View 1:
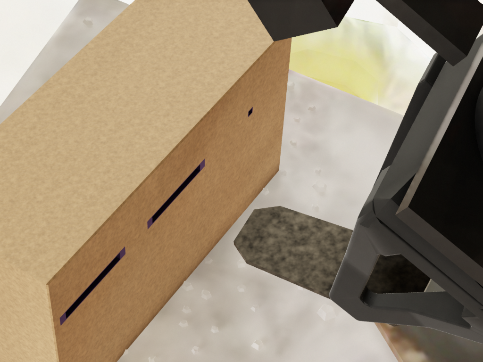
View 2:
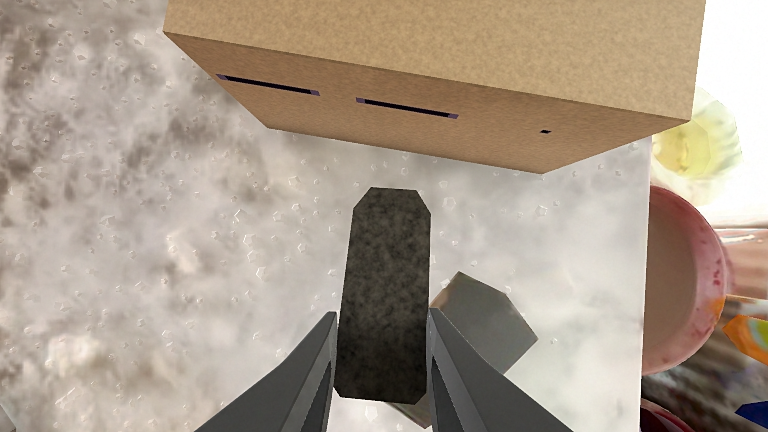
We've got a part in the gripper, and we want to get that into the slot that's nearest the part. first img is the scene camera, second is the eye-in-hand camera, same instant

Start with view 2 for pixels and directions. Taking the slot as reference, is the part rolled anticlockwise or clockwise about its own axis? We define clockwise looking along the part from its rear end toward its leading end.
Anticlockwise
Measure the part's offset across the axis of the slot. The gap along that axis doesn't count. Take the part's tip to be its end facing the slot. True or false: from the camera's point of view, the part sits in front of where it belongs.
True
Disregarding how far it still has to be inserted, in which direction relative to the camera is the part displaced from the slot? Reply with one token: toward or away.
toward
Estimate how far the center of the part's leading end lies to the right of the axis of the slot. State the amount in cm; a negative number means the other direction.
0.01
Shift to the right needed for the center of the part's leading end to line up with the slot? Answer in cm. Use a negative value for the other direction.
-0.01
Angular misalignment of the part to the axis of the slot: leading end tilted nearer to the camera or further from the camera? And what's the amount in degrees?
Further, 5°
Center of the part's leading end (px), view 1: x=244, y=226
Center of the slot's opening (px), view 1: x=176, y=193
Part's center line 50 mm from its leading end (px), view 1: x=369, y=274
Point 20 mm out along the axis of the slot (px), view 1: x=221, y=217
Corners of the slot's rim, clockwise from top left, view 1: x=200, y=164, x=200, y=170, x=152, y=223, x=152, y=216
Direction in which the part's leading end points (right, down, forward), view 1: [-0.88, -0.32, 0.35]
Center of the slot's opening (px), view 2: x=407, y=108
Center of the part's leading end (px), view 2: x=393, y=189
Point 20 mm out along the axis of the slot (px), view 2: x=397, y=162
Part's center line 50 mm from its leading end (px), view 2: x=382, y=335
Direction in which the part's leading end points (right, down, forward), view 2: [0.08, -0.99, 0.14]
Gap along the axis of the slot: 2.99 cm
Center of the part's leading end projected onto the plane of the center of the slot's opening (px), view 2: x=407, y=106
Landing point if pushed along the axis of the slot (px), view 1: x=176, y=190
